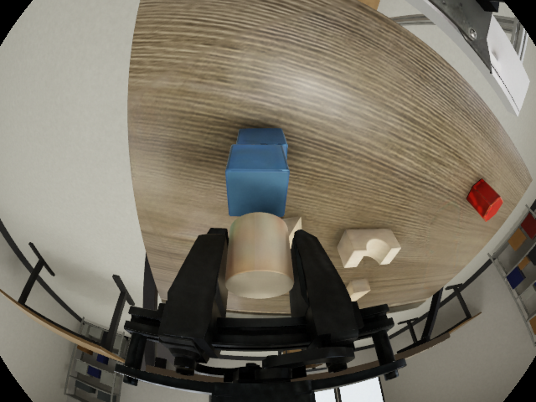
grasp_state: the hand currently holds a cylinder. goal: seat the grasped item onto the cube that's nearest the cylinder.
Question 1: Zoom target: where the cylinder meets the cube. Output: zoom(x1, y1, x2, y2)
zoom(140, 110, 340, 310)
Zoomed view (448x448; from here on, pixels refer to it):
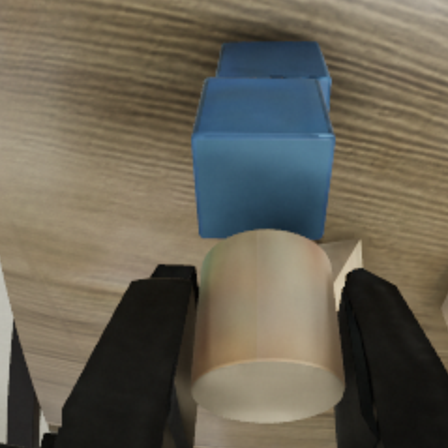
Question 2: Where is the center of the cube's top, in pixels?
[262, 192]
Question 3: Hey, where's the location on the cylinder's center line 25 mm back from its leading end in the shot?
[267, 374]
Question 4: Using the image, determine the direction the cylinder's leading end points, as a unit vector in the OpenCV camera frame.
[-0.04, -0.69, 0.73]
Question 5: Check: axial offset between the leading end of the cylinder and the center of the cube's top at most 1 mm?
no
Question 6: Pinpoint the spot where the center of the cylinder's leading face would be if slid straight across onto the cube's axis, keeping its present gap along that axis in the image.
[262, 219]
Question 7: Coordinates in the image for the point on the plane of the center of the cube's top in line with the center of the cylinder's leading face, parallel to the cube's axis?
[265, 245]
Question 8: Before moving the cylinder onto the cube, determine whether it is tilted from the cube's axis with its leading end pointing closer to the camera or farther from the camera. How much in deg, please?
closer, 5°
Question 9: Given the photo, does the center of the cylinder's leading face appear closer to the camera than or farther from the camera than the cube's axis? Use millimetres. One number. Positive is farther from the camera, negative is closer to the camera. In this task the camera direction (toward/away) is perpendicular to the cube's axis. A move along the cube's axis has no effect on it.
15.5
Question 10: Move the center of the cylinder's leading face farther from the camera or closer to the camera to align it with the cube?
closer
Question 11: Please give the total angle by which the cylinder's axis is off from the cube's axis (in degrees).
5°
